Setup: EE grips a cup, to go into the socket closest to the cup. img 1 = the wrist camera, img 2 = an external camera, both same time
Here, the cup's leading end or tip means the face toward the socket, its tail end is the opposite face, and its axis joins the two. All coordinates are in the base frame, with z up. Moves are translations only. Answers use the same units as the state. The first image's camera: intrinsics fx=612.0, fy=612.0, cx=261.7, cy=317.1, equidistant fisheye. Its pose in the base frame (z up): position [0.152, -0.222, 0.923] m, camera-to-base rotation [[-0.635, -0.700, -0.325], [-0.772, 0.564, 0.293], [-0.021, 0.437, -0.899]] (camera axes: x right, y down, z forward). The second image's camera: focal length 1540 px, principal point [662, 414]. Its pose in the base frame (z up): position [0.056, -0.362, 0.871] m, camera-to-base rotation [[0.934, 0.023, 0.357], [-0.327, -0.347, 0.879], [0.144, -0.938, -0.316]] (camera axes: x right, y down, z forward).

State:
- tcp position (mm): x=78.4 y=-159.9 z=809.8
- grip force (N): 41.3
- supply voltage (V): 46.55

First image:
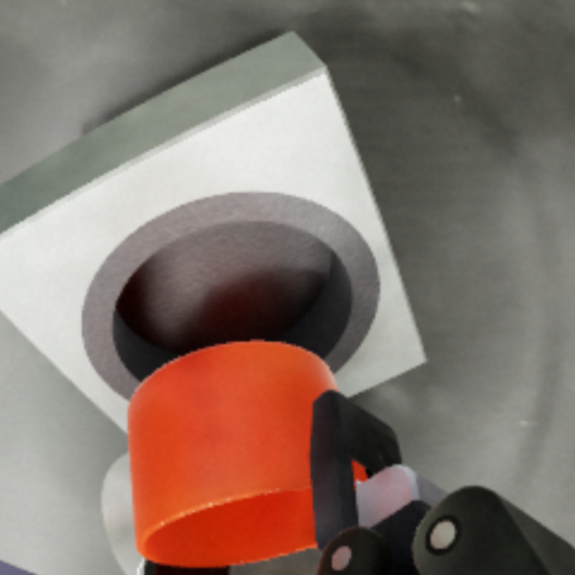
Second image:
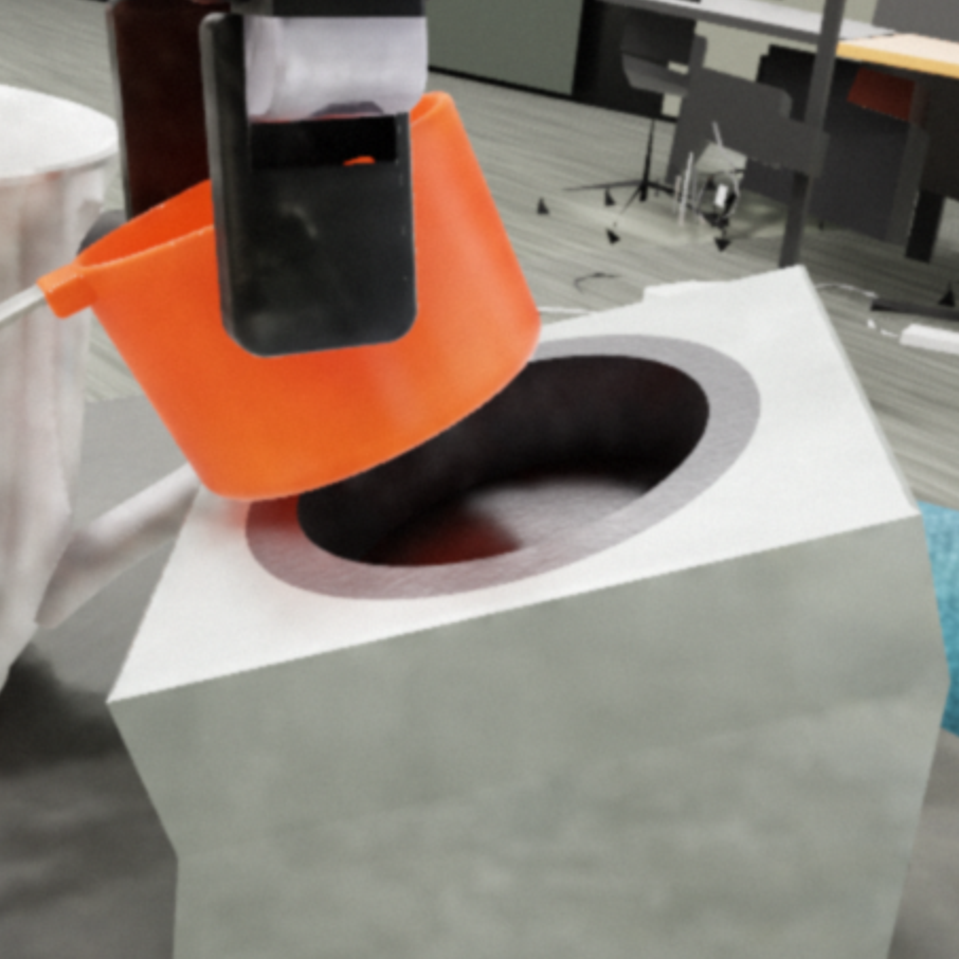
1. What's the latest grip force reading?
41.3 N
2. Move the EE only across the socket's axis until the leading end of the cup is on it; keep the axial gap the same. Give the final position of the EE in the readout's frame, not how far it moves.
x=90.4 y=-173.7 z=814.7
